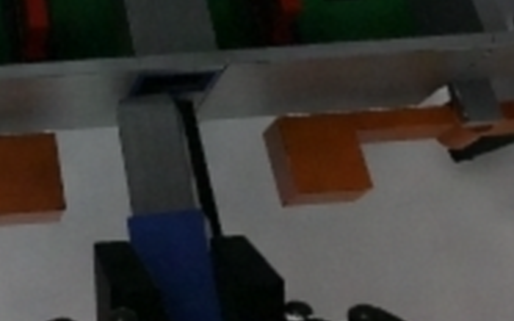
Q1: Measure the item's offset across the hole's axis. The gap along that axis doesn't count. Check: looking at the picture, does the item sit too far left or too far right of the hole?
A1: Too far left
